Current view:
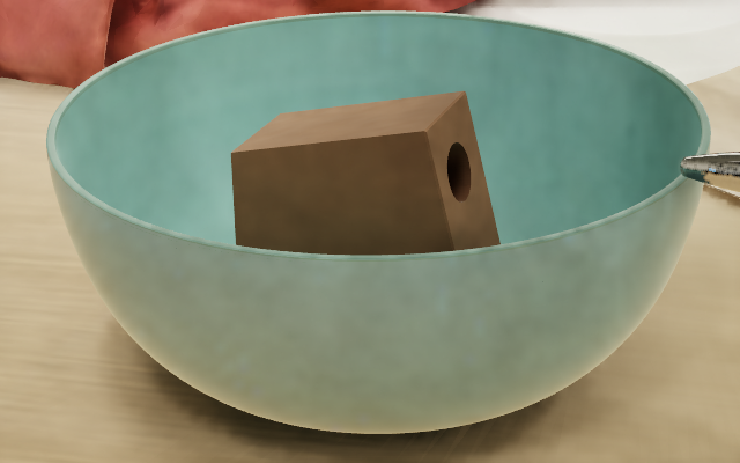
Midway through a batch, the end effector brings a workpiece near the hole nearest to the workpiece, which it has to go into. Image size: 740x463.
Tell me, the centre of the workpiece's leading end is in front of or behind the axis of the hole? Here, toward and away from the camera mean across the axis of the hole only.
behind
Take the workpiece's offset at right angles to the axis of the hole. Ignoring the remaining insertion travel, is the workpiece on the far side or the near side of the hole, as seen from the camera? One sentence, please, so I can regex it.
It is on the far side.
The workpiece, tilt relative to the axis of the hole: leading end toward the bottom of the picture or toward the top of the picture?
up
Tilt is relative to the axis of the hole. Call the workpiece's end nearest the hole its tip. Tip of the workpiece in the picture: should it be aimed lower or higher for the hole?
lower
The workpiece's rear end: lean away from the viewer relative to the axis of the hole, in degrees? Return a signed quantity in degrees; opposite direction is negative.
+1
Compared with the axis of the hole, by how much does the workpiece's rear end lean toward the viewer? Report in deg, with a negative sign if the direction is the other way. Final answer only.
-1
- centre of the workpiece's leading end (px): (681, 166)
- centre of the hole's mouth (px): (459, 172)
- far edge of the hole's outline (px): (470, 171)
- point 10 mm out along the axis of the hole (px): (497, 168)
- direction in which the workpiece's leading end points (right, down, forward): [-0.91, -0.11, 0.40]
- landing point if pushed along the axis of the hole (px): (467, 186)
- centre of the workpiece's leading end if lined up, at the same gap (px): (675, 151)
